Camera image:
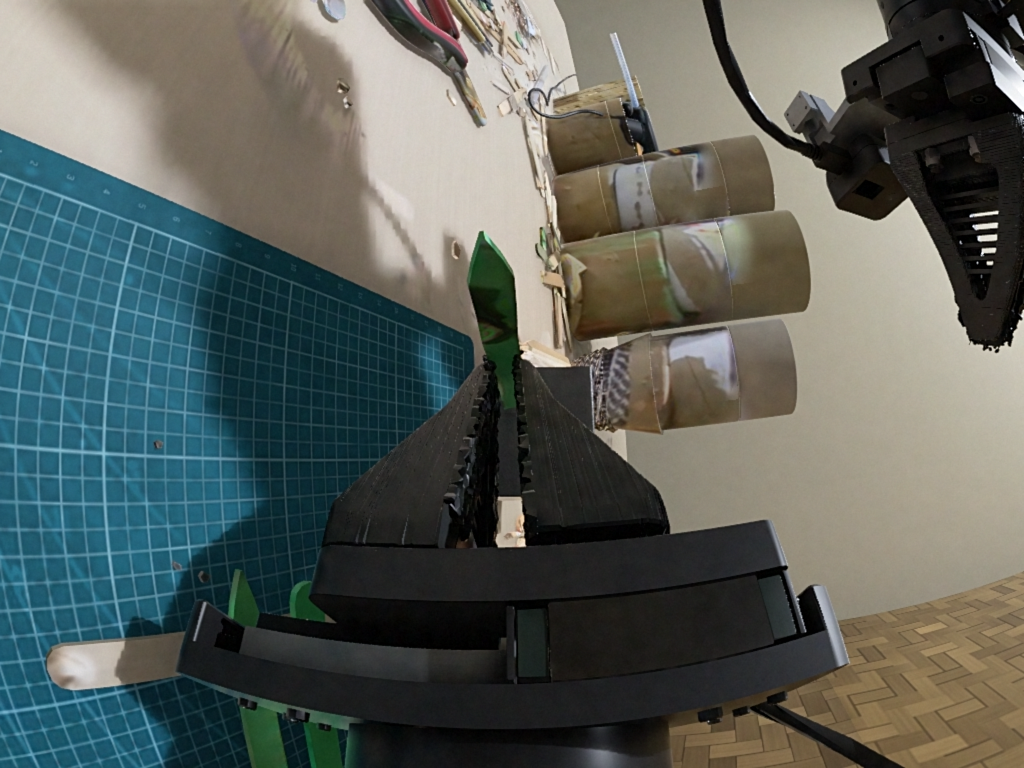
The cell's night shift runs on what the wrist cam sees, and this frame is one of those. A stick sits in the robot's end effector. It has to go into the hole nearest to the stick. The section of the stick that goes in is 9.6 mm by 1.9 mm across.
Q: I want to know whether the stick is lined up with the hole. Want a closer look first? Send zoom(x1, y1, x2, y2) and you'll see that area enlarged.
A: zoom(470, 340, 570, 440)
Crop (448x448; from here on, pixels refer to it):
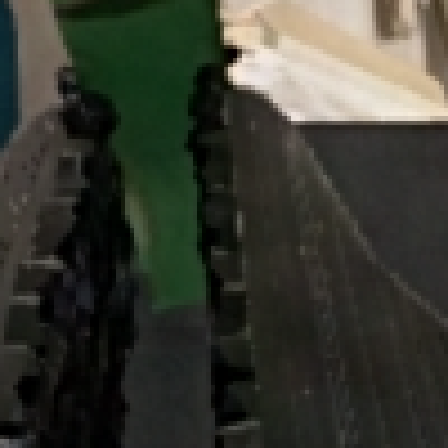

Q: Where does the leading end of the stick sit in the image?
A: x=201, y=293

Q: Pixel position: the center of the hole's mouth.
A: x=178, y=340

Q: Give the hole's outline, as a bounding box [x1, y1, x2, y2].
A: [122, 325, 234, 355]

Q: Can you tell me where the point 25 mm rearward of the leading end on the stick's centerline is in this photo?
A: x=186, y=212

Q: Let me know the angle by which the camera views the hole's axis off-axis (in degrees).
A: 13

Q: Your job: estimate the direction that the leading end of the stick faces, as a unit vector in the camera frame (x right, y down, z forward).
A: [0.06, 0.30, 0.95]

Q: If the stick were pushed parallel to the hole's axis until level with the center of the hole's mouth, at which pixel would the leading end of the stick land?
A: x=205, y=310

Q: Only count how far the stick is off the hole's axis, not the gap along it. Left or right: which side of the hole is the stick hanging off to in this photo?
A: right

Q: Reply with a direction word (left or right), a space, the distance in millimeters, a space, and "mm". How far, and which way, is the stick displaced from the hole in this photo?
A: right 2.5 mm

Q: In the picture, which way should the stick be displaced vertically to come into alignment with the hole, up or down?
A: Down

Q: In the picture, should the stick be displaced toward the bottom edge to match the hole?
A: Yes

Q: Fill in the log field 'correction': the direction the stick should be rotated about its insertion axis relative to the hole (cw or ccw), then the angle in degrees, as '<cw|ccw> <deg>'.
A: cw 11

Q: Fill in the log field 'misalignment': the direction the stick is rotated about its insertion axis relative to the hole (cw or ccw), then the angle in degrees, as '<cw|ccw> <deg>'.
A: ccw 11

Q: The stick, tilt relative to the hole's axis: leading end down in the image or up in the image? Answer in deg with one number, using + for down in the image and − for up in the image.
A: 1

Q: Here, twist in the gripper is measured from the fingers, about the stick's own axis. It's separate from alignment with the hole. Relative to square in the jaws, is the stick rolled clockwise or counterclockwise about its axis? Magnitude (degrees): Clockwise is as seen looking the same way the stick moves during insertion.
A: 9 degrees counterclockwise
